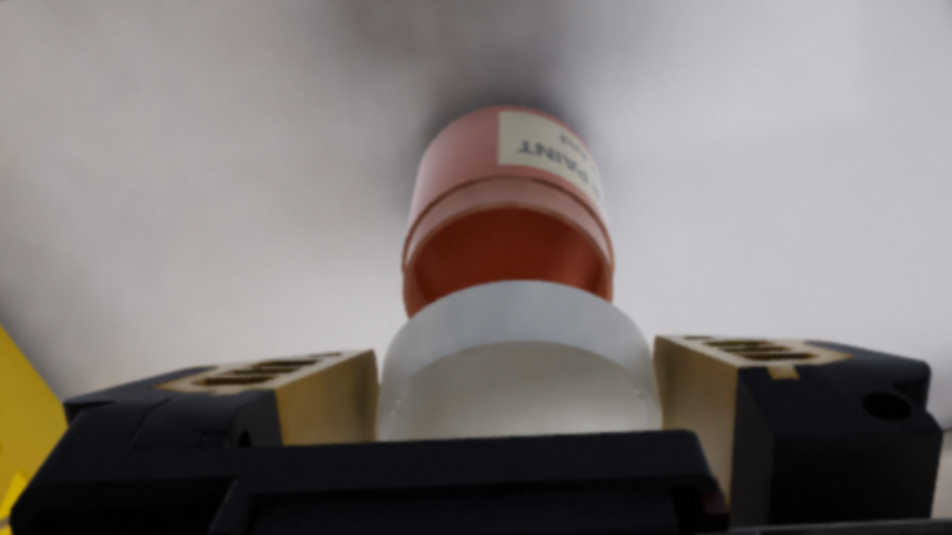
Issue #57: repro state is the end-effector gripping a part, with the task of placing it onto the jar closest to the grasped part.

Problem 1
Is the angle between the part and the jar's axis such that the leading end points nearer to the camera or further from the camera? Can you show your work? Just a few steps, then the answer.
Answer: Leading end at (519, 379)
10 mm back along its center line: (520, 418)
If it were straight, that would be at (519, 412)
The difference has a component of 6.0 px further from the camera
At about 3.95 px/mm, that's 6.0 / 3.95 = 1.5 mm
Its rear end leans asin(1.5 / 10) = 9° that way, so its leading end points nearer to the camera
=> Nearer

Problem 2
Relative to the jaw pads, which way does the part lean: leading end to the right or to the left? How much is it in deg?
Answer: 0°

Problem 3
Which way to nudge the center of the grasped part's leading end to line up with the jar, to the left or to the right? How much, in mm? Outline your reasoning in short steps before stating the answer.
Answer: Leading end at (519, 379), jar at (509, 294)
Gap along the axis ≈ 30.1 mm
Pushed straight on, it lands at (518, 296)
Its miss has a component of 9.0 px to the right
Scale that way ≈ 4.35 px/mm
Offset = 9.0 / 4.35 = 2.1 mm
=> 2.1 mm left

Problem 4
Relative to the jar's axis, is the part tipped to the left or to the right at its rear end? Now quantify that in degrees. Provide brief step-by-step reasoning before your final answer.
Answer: Leading end at (519, 379)
10 mm back along its center line: (520, 418)
If it were straight, that would be at (519, 412)
The difference has a component of 0.6 px to the right
At about 5.19 px/mm, that's 0.6 / 5.19 = 0.1 mm
Its rear end leans asin(0.1 / 10) = 1° that way, so its leading end points to the left
=> 1° right

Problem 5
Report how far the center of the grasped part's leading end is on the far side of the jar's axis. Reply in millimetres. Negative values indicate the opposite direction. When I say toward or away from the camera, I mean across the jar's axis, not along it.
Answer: 0.4

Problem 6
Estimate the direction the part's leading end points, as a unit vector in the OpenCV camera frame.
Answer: [-0.07, -0.63, 0.77]

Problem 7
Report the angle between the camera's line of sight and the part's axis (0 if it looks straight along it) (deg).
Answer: 48

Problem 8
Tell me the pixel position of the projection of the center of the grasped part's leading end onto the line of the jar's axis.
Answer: (508, 377)
